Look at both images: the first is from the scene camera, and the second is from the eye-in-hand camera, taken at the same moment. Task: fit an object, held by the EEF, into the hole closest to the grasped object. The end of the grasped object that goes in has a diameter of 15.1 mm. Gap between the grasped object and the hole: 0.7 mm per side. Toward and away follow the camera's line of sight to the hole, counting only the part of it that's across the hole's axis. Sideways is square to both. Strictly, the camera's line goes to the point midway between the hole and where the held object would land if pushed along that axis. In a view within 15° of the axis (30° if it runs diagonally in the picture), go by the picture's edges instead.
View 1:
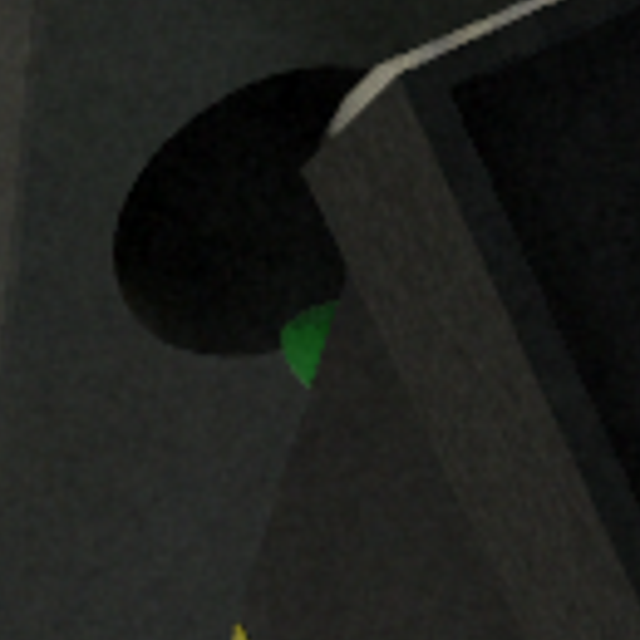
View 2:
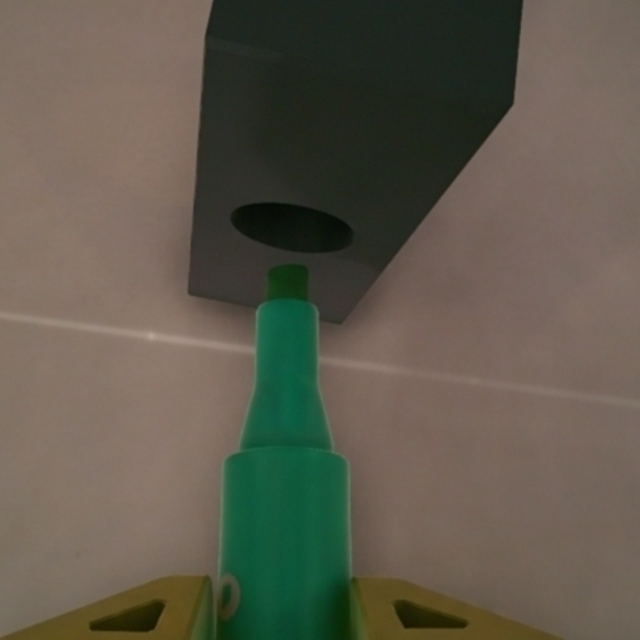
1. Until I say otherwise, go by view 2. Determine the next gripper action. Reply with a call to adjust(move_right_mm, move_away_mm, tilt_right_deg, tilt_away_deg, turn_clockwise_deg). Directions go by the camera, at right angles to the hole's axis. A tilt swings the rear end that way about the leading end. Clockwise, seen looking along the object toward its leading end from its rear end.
adjust(-0.3, -3.3, -8, 7, 0)
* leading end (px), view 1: [316, 315]
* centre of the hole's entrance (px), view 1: [279, 212]
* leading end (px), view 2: [288, 264]
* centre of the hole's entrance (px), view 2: [292, 229]
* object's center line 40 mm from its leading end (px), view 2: [285, 584]
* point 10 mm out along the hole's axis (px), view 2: [279, 301]
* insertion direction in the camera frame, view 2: [0.16, -0.94, 0.31]
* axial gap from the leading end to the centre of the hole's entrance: 3.7 mm
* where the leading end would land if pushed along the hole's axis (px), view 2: [292, 238]
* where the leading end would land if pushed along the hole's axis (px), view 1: [282, 266]
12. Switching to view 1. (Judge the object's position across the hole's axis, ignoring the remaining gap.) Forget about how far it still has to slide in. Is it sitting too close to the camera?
No
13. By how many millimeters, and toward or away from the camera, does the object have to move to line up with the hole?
3.1 mm toward the camera.
